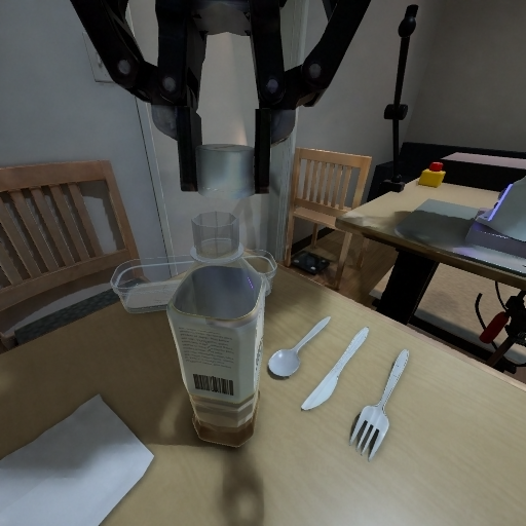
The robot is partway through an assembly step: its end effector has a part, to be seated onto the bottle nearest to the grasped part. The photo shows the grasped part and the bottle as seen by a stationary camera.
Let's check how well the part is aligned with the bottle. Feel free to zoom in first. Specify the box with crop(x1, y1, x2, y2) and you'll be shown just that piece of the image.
crop(150, 100, 300, 250)
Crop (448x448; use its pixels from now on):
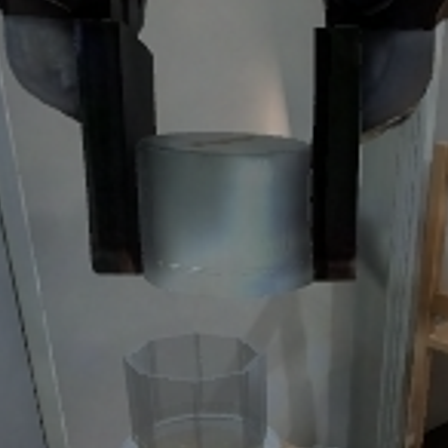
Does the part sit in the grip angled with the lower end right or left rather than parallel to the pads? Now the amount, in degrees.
Left, 1°
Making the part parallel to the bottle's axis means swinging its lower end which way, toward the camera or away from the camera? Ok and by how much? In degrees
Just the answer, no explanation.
Toward, 1°
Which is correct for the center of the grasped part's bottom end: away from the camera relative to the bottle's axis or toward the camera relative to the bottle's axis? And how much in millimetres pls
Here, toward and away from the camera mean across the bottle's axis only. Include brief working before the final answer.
Lower end at (232, 271), bottle at (195, 354)
Gap along the axis ≈ 15.0 mm
Pushed straight on, it lands at (235, 349)
Its miss has a component of 4.2 px away from the camera
Scale that way ≈ 1.9 px/mm
Offset = 4.2 / 1.9 = 2.2 mm
=> Away, 2.2 mm
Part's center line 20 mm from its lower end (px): (228, 152)
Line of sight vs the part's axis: 74°
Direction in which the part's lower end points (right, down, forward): [-0.04, 0.85, 0.53]
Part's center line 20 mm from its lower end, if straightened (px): (228, 151)
